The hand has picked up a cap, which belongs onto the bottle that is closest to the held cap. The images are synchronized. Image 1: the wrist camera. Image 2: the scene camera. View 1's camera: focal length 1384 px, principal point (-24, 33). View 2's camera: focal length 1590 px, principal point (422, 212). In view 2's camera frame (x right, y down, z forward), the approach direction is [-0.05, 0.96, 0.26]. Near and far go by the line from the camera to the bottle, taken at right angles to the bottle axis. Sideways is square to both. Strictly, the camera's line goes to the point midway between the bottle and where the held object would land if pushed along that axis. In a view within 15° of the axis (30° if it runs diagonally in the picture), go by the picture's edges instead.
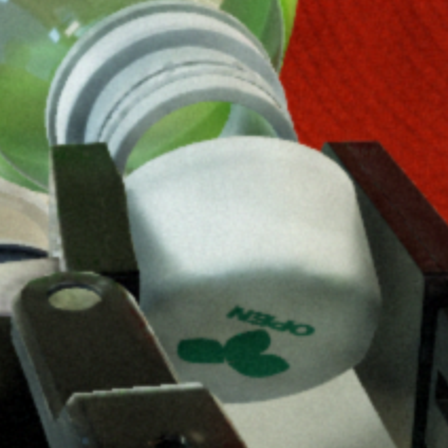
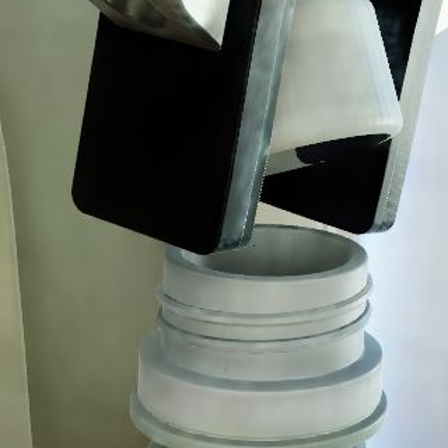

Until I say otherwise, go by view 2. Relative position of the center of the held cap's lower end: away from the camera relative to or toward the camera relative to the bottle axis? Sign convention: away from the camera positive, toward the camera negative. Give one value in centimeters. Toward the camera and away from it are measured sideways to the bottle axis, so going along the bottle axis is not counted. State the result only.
-0.03

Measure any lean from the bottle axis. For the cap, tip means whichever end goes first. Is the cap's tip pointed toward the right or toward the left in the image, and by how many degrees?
Toward the right, 15°

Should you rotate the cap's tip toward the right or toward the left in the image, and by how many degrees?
Toward the left, 15°

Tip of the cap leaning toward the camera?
Yes

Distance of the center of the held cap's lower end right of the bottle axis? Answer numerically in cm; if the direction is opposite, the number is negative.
+0.21

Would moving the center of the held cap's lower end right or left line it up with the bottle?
Left
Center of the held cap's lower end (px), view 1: (226, 212)
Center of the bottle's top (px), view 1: (204, 178)
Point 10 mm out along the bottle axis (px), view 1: (229, 218)
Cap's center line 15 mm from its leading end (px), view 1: (246, 324)
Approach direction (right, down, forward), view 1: [-0.14, -0.39, 0.91]
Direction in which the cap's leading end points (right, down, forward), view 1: [-0.02, -0.72, 0.69]
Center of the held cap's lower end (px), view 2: (286, 160)
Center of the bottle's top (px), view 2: (267, 250)
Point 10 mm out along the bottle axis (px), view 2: (269, 171)
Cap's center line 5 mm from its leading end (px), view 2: (277, 121)
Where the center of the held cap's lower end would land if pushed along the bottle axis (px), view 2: (283, 251)
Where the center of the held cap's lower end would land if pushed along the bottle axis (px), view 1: (198, 165)

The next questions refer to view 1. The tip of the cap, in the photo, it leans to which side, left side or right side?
right

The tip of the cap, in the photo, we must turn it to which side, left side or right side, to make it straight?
left
